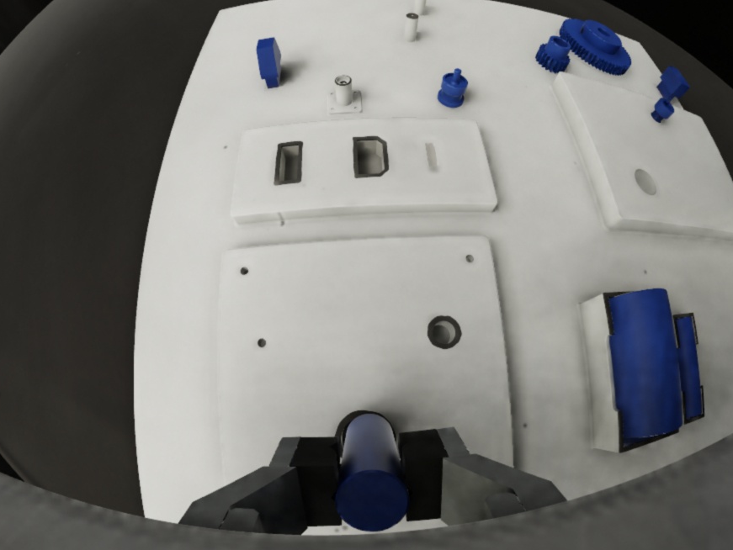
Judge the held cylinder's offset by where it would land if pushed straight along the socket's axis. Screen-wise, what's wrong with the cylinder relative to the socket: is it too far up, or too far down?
It's too far up on the screen.
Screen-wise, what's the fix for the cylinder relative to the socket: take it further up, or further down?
Take it further down on the screen.
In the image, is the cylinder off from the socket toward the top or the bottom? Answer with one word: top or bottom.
top
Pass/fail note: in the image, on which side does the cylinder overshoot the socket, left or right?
Right
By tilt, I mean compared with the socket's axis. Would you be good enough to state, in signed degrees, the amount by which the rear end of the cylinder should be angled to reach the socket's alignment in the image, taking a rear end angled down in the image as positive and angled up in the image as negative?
-10.5°
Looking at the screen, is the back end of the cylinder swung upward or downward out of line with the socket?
downward
